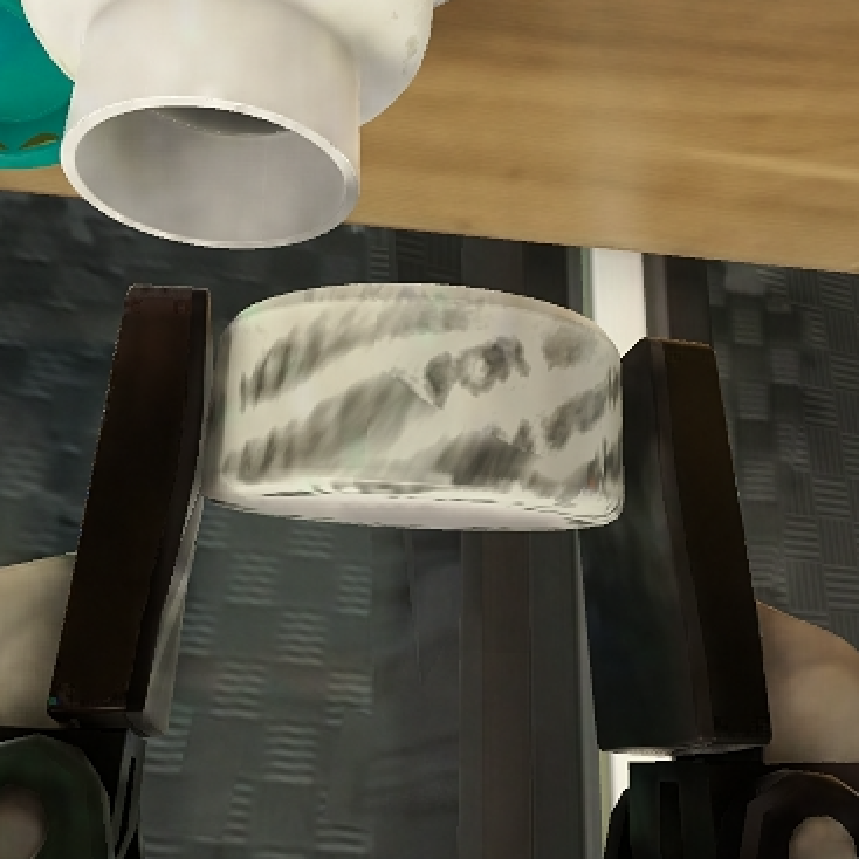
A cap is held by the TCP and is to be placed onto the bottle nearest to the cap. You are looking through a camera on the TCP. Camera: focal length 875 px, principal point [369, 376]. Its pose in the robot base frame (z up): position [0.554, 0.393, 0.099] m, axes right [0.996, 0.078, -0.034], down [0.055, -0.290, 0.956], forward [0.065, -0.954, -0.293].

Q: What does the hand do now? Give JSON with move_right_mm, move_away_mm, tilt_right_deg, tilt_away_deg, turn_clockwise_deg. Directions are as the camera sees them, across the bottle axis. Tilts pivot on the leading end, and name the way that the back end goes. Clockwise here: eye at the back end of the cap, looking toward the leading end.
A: {"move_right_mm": -22.0, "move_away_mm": 2.3, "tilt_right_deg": 1, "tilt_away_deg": -3, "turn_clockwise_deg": 0}

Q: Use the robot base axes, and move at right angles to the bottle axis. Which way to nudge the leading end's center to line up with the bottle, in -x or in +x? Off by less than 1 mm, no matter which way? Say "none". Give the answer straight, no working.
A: -x

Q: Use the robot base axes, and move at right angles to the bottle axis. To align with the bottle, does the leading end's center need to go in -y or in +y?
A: -y

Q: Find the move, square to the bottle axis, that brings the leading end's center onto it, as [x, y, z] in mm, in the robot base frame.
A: [-22.0, -2.1, 0.0]

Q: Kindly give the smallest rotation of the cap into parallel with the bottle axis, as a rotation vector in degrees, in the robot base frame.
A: [-3, 1, 0]

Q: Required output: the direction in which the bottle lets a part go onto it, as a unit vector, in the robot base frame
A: [0.00, 0.00, -1.00]

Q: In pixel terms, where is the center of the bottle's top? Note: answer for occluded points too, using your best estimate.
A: [213, 185]

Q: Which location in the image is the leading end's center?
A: [419, 343]

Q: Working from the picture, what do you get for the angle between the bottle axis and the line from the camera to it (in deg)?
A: 61.5°

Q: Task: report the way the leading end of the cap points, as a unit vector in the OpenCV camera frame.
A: [0.06, -0.97, 0.24]

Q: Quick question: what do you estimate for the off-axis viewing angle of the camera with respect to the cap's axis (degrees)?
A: 74.0°

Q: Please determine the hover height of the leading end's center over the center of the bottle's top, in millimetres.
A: 17.1 mm
